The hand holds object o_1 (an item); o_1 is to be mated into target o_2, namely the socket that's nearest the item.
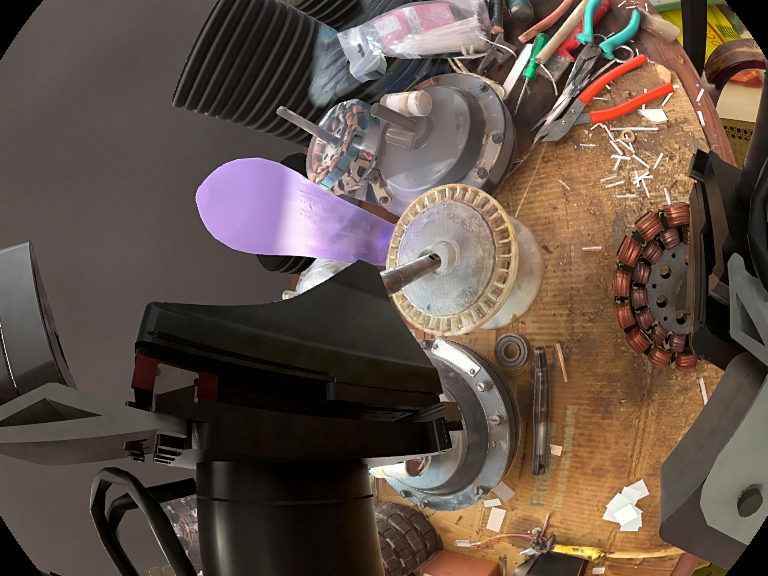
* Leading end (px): (433, 261)
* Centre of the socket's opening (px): (441, 257)
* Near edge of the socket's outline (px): (455, 260)
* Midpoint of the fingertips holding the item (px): (345, 270)
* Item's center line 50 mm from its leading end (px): (405, 274)
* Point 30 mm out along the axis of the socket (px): (419, 251)
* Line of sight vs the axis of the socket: 35 deg
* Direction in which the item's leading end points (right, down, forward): [0.51, -0.25, 0.82]
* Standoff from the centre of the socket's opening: 3.6 mm
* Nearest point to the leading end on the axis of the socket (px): (439, 256)
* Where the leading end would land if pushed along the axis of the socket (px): (436, 261)
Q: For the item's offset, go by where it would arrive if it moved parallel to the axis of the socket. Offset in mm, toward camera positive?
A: -4.5 mm
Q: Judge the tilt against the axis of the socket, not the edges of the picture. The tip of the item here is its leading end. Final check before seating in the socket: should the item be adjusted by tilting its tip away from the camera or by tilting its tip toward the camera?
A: It should be adjusted by tilting its tip 17° toward the camera.
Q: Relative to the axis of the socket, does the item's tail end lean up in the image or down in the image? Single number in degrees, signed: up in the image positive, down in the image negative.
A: -15
